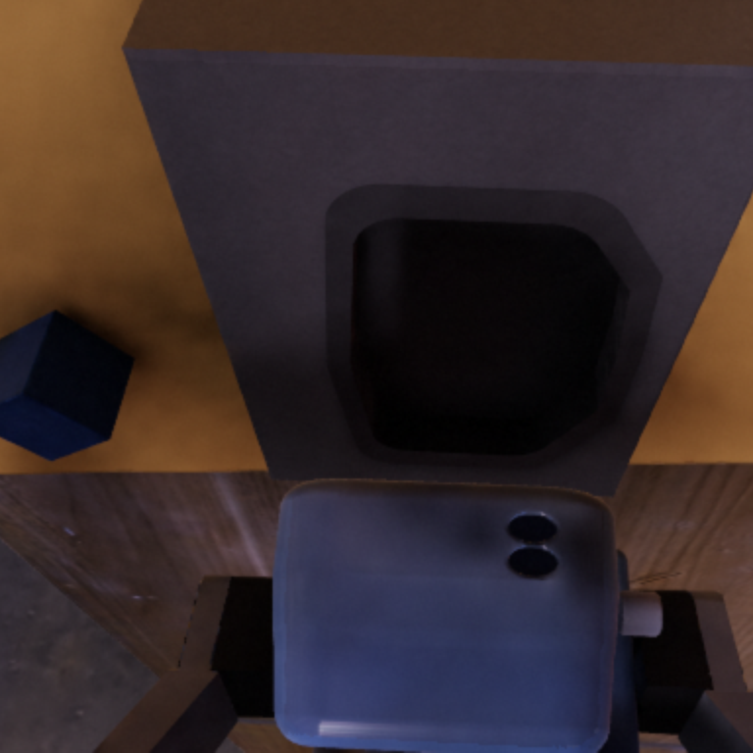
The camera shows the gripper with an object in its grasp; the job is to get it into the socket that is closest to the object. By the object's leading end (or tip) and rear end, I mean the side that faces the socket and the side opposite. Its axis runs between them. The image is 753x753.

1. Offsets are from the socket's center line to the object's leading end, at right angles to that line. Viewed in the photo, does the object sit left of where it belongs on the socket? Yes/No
Yes

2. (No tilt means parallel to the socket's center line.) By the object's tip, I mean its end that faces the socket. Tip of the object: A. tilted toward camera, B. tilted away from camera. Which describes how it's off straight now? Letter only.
A

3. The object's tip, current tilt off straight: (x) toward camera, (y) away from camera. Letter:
x

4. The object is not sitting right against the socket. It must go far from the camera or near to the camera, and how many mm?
Far from the camera, by 14.6 mm.

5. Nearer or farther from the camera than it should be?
nearer
